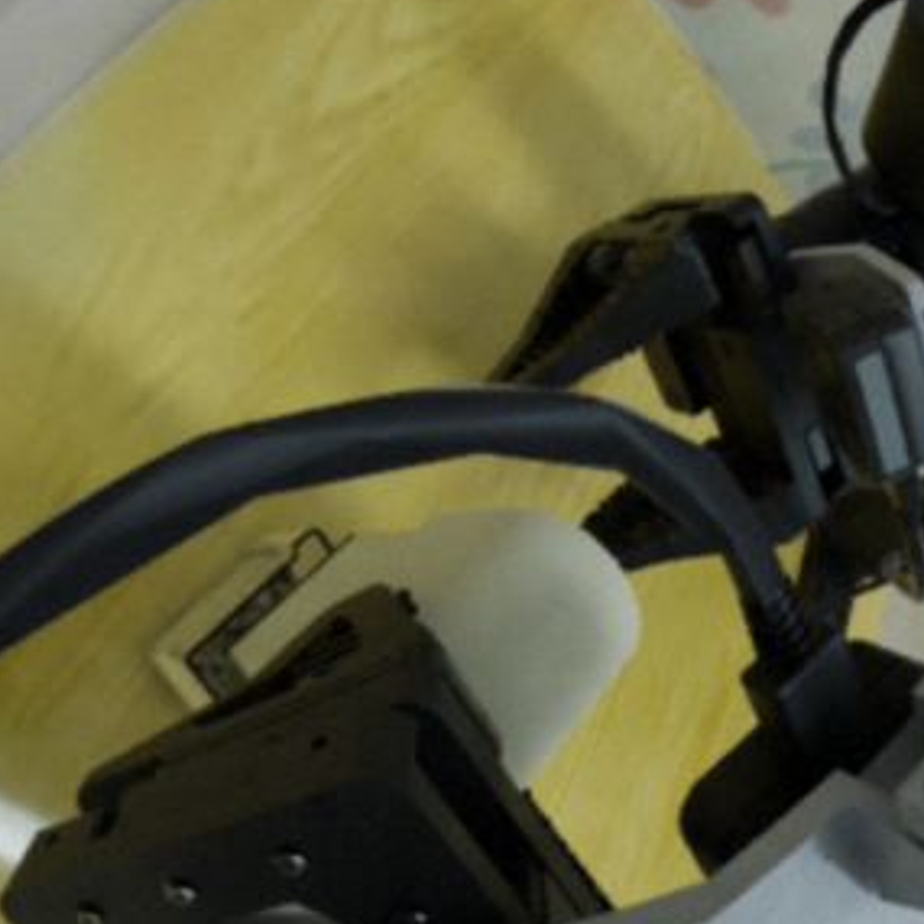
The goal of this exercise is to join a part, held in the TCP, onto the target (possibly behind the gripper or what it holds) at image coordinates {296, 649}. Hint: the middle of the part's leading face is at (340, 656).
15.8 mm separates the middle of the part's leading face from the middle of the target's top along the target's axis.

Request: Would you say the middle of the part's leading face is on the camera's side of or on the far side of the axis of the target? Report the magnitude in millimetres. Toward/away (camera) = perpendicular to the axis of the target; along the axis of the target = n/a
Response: Far side, 4 mm
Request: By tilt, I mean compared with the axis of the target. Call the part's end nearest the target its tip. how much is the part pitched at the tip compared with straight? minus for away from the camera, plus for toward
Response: -2°
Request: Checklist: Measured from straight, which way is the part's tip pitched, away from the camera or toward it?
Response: The tip is pitched 2° away from the camera.
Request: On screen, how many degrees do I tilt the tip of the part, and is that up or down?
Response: 2°, down
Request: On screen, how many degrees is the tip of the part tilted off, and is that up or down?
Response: 2°, up
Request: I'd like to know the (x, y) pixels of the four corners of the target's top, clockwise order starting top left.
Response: (175, 652), (317, 522), (399, 645), (275, 777)
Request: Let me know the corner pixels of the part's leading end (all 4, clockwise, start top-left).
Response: (225, 648), (354, 531), (440, 662), (327, 780)
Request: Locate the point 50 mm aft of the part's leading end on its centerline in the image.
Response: (459, 678)
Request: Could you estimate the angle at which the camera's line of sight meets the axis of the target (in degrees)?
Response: 32°
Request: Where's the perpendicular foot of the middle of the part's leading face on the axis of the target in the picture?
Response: (327, 654)
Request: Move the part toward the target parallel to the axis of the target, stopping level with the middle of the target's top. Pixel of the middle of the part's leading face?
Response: (309, 652)
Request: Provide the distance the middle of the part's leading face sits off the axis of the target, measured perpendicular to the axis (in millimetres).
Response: 5 mm
